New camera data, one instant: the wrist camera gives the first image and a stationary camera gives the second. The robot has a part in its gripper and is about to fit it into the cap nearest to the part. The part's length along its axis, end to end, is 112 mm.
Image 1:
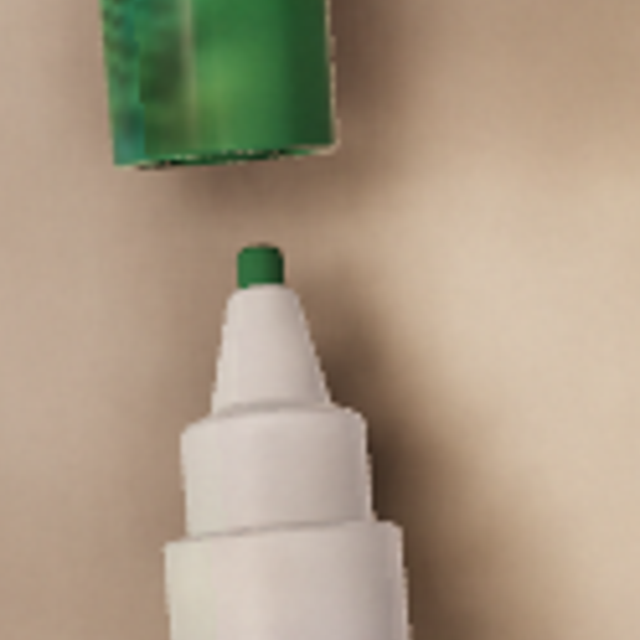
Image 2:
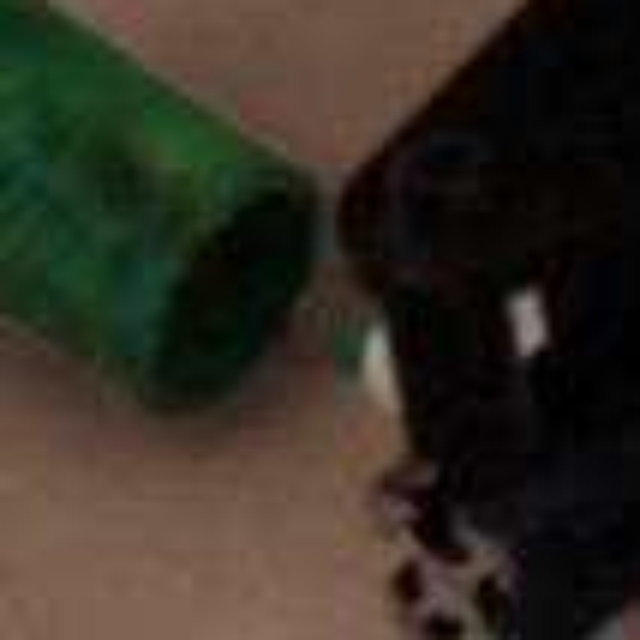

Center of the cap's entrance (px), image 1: (226,159)
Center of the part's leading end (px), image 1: (258,249)
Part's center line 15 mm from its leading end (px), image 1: (273,442)
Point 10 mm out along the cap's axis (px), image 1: (237,289)
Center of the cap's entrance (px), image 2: (233,295)
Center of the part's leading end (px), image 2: (346,340)
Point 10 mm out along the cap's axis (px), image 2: (362,381)
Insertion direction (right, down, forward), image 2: [-0.75, -0.48, 0.46]
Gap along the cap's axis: 7.1 mm
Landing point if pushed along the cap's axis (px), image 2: (254,280)
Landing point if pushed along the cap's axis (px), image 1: (251,157)

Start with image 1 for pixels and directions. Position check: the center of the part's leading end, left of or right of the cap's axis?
Right

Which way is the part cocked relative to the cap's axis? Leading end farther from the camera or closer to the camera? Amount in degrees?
19° farther

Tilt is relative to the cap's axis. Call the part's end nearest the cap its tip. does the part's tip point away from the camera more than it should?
yes

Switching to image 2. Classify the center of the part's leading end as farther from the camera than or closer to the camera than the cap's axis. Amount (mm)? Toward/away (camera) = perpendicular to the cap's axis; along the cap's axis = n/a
1.3 mm farther

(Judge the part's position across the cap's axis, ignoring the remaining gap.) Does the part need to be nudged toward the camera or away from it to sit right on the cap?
Toward it
